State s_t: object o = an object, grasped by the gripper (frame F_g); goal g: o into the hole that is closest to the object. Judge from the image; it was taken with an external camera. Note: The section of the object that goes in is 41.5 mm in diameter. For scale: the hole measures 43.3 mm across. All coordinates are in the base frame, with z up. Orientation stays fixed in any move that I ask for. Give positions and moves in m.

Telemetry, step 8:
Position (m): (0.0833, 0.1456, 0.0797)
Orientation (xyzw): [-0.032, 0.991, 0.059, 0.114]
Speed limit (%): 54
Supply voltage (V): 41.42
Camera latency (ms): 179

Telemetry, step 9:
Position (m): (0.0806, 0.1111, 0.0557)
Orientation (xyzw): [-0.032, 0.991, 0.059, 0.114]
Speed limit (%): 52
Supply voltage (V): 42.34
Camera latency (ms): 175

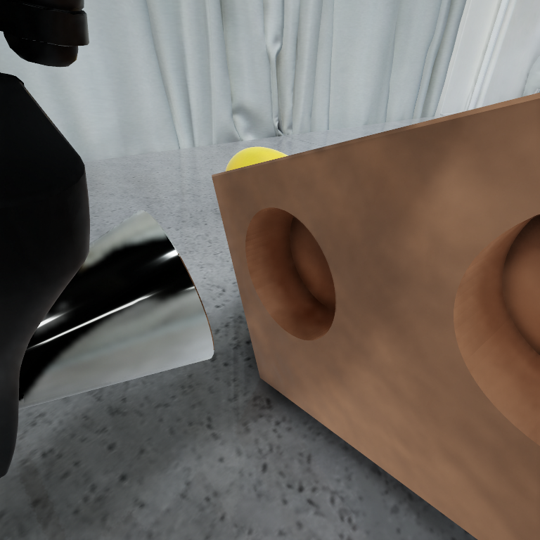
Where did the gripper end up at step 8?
(0.0833, 0.1456, 0.0797)
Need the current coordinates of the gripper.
(0.0806, 0.1111, 0.0557)
